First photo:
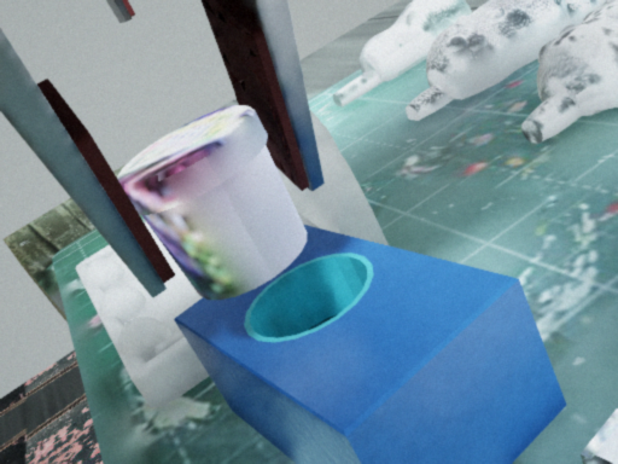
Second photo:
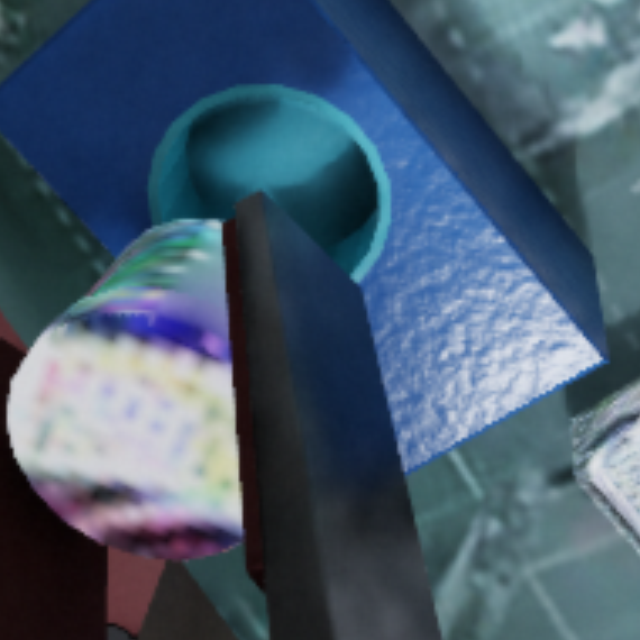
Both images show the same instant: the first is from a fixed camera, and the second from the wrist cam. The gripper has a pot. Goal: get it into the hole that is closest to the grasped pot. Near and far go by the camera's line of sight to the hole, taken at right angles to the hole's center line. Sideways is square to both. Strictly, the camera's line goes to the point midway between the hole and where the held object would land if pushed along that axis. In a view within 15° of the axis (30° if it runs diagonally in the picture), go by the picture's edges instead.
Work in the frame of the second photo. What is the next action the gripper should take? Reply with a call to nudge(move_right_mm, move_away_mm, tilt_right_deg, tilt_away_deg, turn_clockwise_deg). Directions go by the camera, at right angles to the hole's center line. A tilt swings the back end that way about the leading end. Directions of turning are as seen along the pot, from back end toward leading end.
nudge(1.1, -9.9, 1, -1, 0)
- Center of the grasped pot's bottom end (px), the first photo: [251, 260]
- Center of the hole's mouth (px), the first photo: [307, 294]
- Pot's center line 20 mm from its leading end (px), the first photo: [208, 186]
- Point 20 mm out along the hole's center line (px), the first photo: [271, 227]
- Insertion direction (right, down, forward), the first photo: [0.42, 0.82, 0.39]
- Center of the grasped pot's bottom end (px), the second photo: [208, 314]
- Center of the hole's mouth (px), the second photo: [267, 203]
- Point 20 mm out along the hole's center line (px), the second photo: [240, 264]
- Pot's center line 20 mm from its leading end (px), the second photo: [169, 395]
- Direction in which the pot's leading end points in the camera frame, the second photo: [0.23, -0.47, 0.85]
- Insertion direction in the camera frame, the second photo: [0.22, -0.46, 0.86]
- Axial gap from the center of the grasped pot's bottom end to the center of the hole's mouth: 18 mm
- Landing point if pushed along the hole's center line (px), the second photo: [234, 257]
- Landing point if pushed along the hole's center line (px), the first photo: [285, 321]
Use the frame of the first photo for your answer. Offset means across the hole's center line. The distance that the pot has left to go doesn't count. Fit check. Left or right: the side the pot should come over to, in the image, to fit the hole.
Right
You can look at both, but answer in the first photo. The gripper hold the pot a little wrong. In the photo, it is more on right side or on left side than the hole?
Left side
